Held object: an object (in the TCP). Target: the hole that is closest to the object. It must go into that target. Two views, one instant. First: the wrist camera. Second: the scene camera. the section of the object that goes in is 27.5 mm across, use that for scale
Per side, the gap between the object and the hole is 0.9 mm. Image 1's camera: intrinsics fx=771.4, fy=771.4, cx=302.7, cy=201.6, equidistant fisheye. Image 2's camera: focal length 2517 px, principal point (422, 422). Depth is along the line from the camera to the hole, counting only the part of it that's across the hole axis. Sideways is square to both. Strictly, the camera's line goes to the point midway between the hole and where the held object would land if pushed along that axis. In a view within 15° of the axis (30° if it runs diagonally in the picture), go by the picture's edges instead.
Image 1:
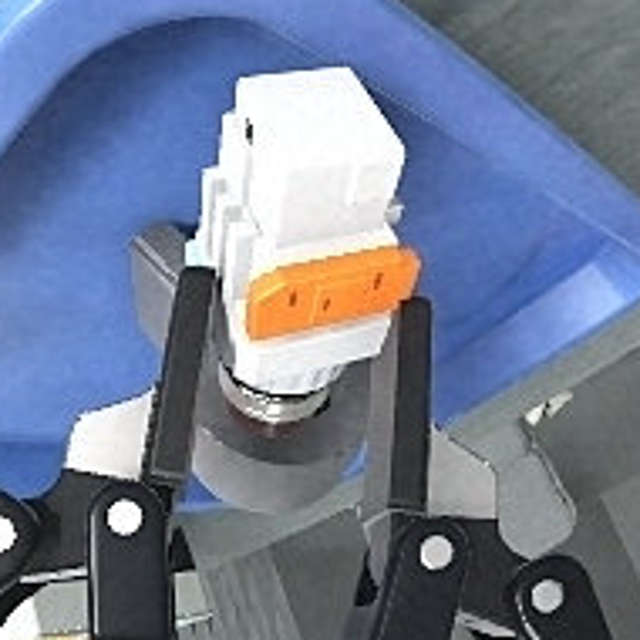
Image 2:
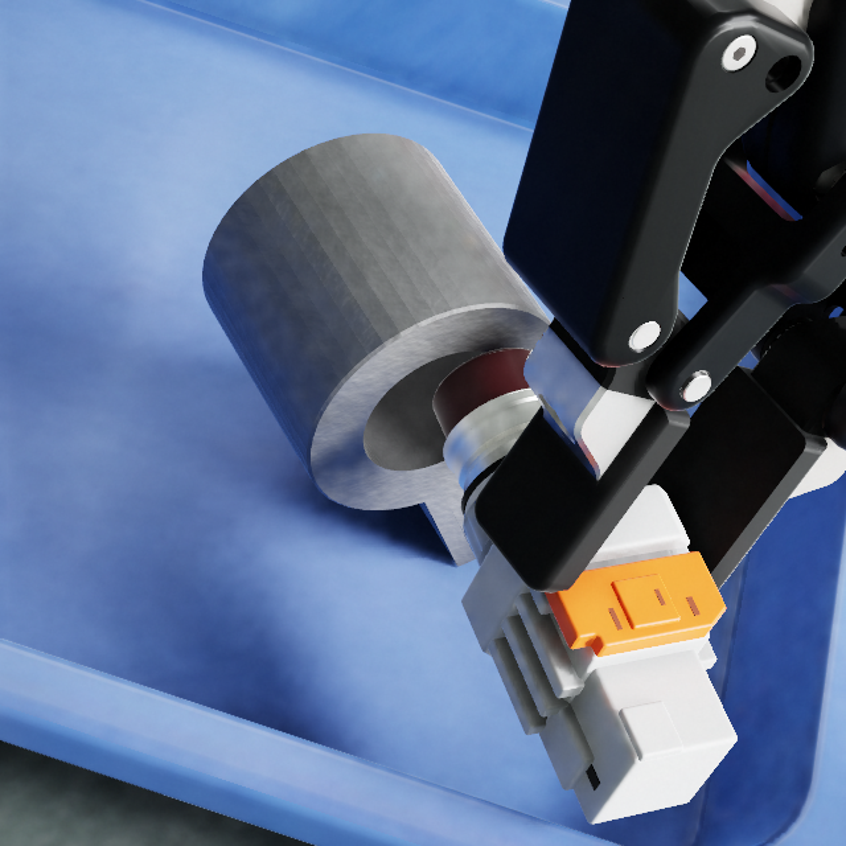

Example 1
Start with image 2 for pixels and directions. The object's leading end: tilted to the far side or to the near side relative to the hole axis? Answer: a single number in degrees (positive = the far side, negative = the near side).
-4.8

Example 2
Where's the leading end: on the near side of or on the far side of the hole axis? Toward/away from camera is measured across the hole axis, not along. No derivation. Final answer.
Near side

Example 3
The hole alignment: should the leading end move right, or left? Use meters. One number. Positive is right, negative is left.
-0.0100

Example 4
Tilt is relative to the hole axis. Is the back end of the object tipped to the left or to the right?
left
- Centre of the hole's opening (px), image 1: (286, 363)
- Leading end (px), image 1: (270, 398)
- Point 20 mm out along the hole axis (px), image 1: (296, 324)
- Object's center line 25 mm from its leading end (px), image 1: (282, 334)
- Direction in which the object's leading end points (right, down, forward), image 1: [-0.13, 0.71, 0.69]
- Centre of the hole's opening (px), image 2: (438, 412)
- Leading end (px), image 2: (486, 381)
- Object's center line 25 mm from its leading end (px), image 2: (540, 497)
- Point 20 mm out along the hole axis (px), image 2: (490, 493)
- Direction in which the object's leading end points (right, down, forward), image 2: [-0.35, -0.80, 0.49]
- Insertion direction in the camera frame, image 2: [-0.44, -0.70, 0.56]
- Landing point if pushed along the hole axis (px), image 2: (482, 374)
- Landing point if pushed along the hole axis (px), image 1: (269, 400)
